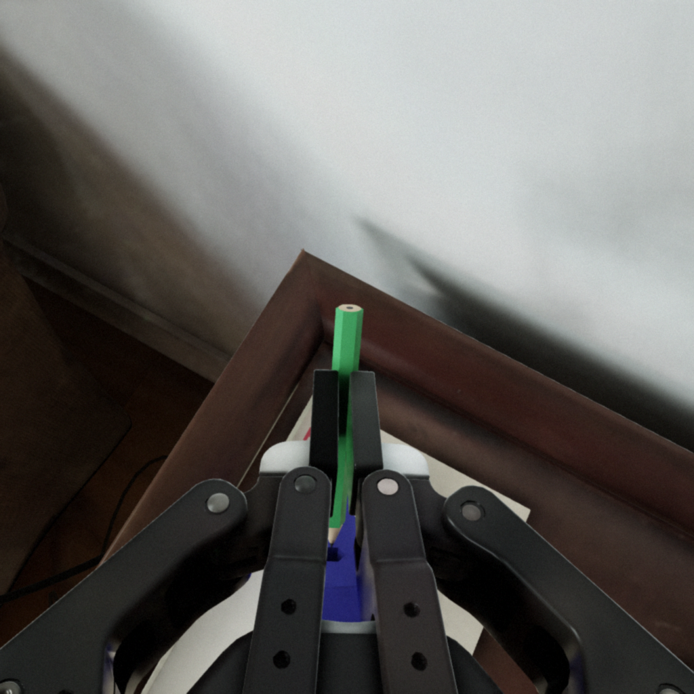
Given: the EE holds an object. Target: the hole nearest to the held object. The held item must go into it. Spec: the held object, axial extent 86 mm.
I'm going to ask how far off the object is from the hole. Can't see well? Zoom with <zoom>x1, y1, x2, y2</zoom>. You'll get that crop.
<zoom>280, 460, 400, 580</zoom>
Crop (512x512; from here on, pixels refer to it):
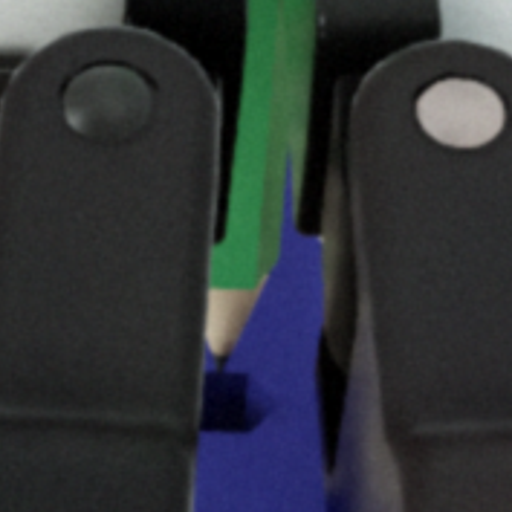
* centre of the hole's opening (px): (222, 401)
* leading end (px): (219, 372)
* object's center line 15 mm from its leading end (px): (231, 220)
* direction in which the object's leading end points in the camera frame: [-0.07, 0.92, 0.38]
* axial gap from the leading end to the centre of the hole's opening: 2.5 mm
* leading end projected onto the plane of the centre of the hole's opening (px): (217, 399)
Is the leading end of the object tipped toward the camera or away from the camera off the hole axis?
away
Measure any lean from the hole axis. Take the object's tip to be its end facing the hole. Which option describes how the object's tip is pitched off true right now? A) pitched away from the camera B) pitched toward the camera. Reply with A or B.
A
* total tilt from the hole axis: 8 degrees
